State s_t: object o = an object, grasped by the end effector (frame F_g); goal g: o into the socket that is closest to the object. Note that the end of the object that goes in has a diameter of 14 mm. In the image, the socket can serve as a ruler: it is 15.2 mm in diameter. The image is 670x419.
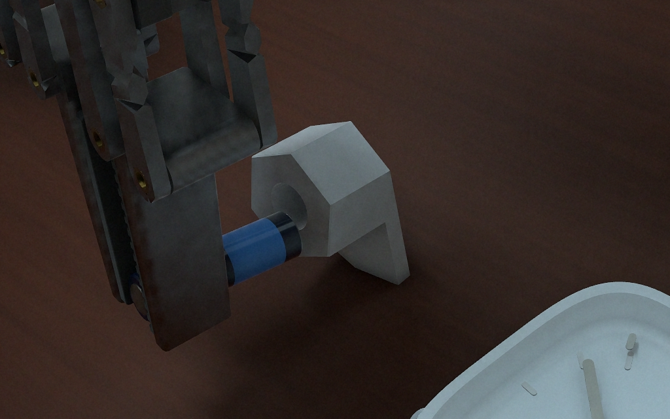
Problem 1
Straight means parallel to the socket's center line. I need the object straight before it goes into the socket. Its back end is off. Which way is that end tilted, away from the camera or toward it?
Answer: Away from the camera.
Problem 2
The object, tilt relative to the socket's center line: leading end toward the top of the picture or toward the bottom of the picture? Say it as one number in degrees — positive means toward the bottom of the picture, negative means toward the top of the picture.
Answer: 6
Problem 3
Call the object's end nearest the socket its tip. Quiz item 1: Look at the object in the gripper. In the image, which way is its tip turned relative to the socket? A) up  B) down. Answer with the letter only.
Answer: B
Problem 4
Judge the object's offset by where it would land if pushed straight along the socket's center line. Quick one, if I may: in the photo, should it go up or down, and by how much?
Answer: Up, 6.9 mm
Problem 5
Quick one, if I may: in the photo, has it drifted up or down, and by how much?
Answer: Down, 6.9 mm
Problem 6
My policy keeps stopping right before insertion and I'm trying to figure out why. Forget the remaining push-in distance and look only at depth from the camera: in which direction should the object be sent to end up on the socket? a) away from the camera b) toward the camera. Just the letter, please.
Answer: a
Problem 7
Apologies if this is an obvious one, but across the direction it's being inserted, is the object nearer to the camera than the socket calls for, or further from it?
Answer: nearer
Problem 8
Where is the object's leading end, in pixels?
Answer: x=293, y=231
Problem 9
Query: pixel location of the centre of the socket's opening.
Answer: x=289, y=206
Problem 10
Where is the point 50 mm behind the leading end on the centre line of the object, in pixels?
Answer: x=139, y=299
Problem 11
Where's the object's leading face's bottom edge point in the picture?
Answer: x=302, y=252
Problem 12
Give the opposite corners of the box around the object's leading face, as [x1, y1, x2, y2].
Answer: [280, 210, 306, 252]
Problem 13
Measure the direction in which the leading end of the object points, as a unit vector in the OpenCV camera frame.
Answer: [0.80, -0.35, 0.48]
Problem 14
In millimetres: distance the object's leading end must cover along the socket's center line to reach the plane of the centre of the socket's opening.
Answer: 7.9 mm
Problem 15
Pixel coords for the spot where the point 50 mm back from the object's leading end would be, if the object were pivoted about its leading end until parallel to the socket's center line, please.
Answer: x=157, y=311
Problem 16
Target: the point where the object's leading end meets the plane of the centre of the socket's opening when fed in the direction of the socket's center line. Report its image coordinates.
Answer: x=312, y=220
